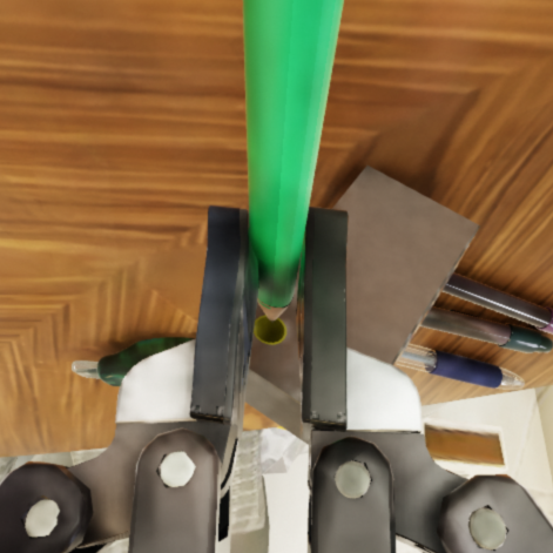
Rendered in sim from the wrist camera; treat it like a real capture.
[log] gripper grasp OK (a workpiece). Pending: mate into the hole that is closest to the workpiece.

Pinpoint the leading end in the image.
[271, 322]
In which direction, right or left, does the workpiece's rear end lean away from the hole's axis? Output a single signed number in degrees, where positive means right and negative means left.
-1
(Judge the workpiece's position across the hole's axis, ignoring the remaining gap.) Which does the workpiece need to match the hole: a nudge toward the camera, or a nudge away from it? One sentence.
It needs a nudge toward the camera.
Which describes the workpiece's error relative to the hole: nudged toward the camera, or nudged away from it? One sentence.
It's nudged away from the camera.
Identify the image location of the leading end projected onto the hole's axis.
[270, 325]
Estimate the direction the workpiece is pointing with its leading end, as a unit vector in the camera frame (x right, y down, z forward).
[-0.04, 0.34, 0.94]
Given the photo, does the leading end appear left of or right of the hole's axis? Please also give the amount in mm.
0.3 mm right
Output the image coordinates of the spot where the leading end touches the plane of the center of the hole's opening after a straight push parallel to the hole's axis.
[271, 325]
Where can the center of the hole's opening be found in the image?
[269, 329]
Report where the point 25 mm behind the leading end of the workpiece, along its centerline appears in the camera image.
[274, 288]
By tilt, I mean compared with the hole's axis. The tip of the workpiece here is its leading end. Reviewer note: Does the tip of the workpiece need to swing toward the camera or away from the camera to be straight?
The tip needs to swing 11° toward the camera.
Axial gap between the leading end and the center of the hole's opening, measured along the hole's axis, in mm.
2.1 mm
